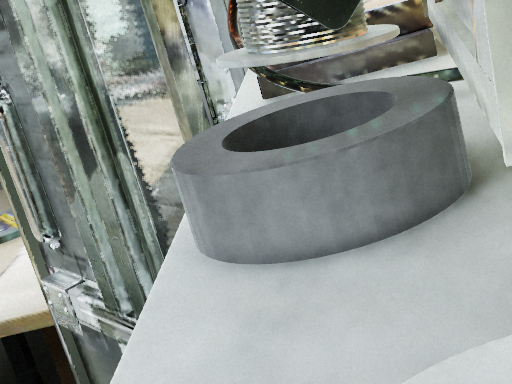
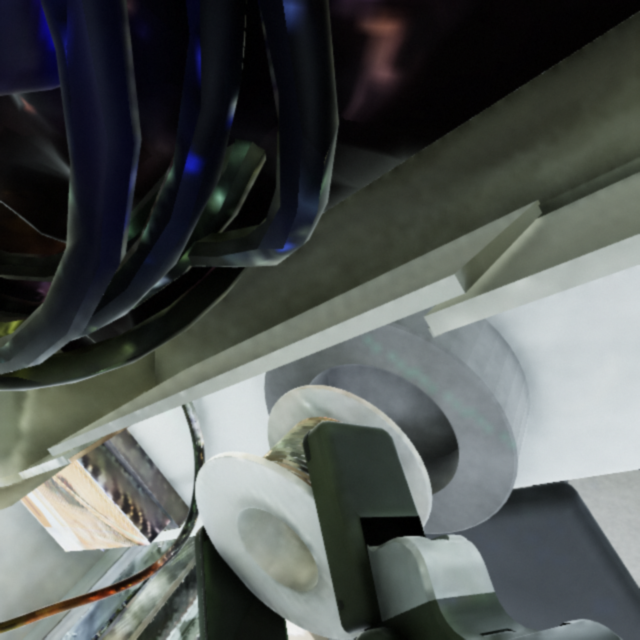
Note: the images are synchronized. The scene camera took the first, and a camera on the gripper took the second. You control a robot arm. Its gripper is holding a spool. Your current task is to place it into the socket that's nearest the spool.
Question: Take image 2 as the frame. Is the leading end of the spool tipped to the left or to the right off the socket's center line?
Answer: right
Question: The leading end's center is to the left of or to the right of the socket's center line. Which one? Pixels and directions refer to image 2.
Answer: left
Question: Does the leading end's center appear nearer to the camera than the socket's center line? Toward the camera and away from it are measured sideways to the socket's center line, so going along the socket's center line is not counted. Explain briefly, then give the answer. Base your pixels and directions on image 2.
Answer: Image 2: leading end at (344, 465), socket at (375, 435)
Image 1: leading end at (307, 49), socket at (308, 119)
Let g be the gap along the axis, d the offset away from image 2's camera, and s the offset to the right in image 2
s ≈ -3.1 mm
In image 2 it looks 11.5 mm out along the axis: 0.74 g + 0.68 d + 0.01 s = 11.5
In image 1 it looks 19.0 mm out along the axis: 0.98 g + 0.19 d - 0.1 s = 19.0
Solving: g = 20.0 mm, d = -4.8 mm
Final answer: yes
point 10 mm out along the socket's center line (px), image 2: (362, 456)
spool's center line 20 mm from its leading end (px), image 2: (303, 516)
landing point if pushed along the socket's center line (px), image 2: (372, 420)
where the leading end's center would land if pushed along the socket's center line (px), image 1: (325, 117)
